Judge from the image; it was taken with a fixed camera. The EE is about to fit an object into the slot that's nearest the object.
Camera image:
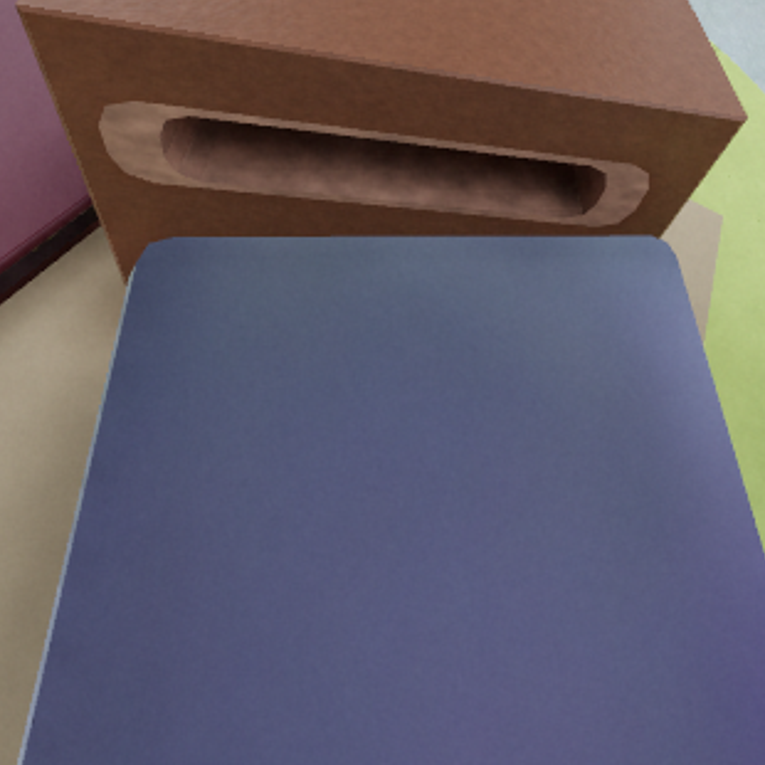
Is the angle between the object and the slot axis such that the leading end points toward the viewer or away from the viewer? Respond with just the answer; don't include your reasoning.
Toward
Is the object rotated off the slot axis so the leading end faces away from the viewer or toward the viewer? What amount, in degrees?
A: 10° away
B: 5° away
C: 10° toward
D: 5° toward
C
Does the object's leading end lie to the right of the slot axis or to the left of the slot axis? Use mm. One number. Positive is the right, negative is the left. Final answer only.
5
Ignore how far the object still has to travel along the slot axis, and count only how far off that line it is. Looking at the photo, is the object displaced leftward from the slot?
No
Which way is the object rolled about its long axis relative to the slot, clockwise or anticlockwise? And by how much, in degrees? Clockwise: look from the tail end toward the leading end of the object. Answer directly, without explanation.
0°
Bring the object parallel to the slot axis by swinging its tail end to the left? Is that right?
Yes
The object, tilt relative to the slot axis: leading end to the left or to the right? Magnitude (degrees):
Left, 5°
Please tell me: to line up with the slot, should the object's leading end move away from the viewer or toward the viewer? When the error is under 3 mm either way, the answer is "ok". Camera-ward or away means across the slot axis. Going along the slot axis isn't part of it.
Away
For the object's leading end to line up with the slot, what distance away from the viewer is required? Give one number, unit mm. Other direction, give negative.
6
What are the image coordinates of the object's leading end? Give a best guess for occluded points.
[433, 244]
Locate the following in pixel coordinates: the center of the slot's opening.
[400, 173]
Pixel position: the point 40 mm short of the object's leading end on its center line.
[459, 660]
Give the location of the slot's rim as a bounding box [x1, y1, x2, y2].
[153, 111, 616, 220]
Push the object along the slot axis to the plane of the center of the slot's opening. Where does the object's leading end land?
[435, 147]
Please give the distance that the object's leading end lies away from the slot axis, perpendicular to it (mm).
8 mm
